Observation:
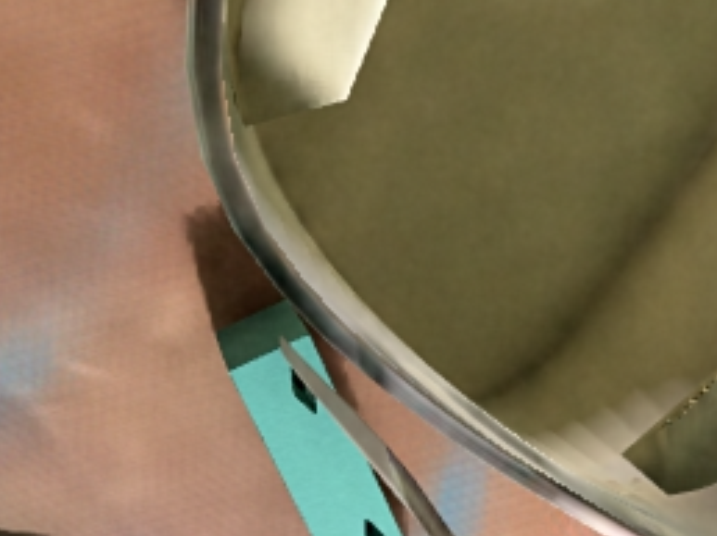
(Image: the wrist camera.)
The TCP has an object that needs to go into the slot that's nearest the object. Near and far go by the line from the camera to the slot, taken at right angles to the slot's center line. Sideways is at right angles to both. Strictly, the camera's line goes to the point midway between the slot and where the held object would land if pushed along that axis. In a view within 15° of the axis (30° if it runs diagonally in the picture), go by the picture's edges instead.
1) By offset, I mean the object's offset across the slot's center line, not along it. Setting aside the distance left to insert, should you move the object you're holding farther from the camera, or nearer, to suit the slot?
Farther
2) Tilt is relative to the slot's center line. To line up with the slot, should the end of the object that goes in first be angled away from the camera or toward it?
toward
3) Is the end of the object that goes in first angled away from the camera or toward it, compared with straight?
away
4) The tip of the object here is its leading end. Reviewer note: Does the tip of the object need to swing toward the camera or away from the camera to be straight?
The tip needs to swing 3.5° toward the camera.
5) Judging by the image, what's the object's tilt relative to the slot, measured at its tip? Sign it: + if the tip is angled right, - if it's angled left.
-2.2°
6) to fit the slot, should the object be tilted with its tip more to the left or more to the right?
right
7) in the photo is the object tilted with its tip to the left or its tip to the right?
left
